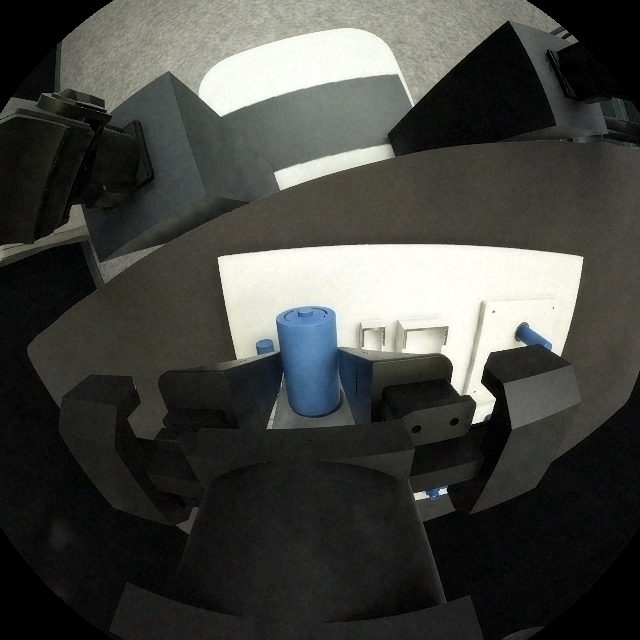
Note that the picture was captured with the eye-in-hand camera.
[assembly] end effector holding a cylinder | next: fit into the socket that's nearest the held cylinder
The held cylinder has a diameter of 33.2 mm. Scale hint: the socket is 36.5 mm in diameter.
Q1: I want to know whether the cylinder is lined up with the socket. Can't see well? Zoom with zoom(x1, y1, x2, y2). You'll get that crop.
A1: zoom(210, 280, 400, 470)
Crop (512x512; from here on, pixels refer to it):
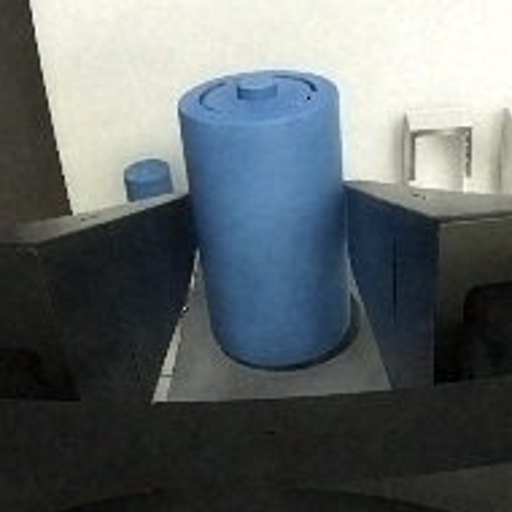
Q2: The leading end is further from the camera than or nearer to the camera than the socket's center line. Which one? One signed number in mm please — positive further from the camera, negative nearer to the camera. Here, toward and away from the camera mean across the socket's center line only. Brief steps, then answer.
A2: Leading end at (281, 323), socket at (287, 319)
Gap along the axis ≈ 1.9 mm
Pushed straight in, it lands at (281, 329)
Its miss has a component of 9.0 px nearer to the camera
Scale that way ≈ 2.61 px/mm
Offset = 9.0 / 2.61 = 3.4 mm
=> -3.4
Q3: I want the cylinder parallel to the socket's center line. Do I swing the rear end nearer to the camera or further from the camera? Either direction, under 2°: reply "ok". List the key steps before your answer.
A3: If it were straight, the cylinder would be seen about 50° from end-on
It's seen about 53° from end-on
Its rear end leans 53 - 50 = 3° further from the camera, so its leading end points nearer to the camera
=> nearer
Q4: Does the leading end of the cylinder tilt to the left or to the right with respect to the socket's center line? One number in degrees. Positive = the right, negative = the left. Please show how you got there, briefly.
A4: Leading end at (281, 323)
50 mm back along its center line: (261, 129)
If it were straight, that would be at (255, 134)
The difference has a component of 6.1 px to the right
At about 4.85 px/mm, that's 6.1 / 4.85 = 1.3 mm
Its rear end leans asin(1.3 / 50) = 1° that way, so its leading end points to the left
=> -1
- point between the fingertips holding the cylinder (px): (277, 202)
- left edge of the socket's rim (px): (212, 328)
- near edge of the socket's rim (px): (295, 370)
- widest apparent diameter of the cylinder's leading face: 139 px
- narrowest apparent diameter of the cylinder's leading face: 83 px
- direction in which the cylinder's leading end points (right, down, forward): [0.07, 0.94, 0.34]
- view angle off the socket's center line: 51°
